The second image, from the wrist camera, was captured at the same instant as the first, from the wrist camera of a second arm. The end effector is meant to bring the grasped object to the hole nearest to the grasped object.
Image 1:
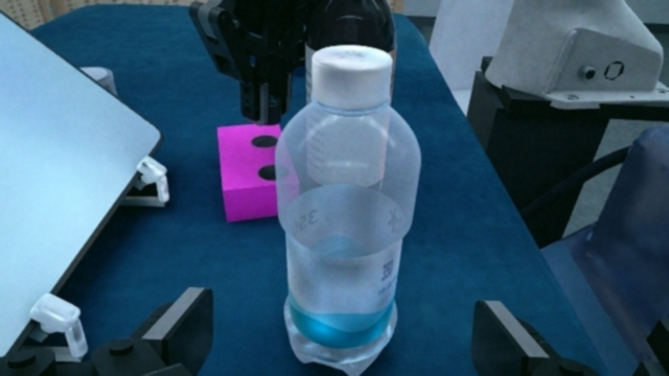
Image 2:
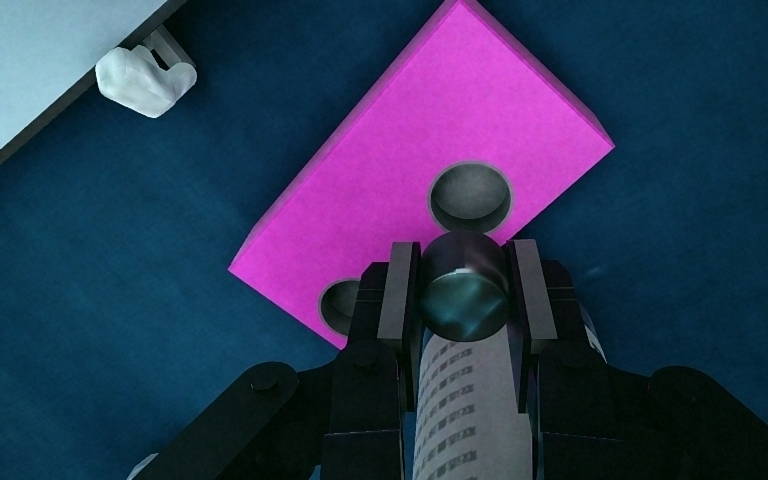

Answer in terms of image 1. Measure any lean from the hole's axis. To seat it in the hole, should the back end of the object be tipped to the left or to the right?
left
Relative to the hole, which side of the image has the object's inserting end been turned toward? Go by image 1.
Left
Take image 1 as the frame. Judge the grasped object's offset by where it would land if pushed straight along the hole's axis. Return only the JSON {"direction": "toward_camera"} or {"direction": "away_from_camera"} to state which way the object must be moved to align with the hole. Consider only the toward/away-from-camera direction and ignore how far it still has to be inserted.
{"direction": "away_from_camera"}
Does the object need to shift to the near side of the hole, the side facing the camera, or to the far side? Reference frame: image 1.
far
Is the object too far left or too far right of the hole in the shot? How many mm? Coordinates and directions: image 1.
Right, 4 mm
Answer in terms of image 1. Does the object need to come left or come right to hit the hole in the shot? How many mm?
Left, 4 mm
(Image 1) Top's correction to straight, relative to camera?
2.7° away from the camera.
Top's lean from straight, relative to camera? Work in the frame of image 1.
2.7° toward the camera.
